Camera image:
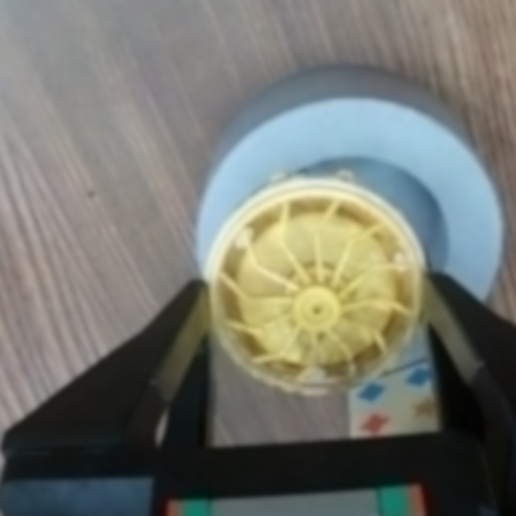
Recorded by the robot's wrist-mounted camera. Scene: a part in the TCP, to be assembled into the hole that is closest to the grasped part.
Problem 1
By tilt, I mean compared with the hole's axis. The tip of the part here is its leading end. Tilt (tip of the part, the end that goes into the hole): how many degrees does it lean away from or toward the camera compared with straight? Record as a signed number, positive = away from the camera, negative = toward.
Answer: 12°

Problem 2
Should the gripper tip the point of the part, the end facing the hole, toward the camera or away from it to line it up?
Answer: Toward the camera

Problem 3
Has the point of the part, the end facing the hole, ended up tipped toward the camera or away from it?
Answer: Away from it

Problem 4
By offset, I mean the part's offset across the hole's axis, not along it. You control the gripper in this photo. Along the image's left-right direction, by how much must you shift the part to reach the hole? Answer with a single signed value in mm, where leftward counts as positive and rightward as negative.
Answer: -9.2 mm

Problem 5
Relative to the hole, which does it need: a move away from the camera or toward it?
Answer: away
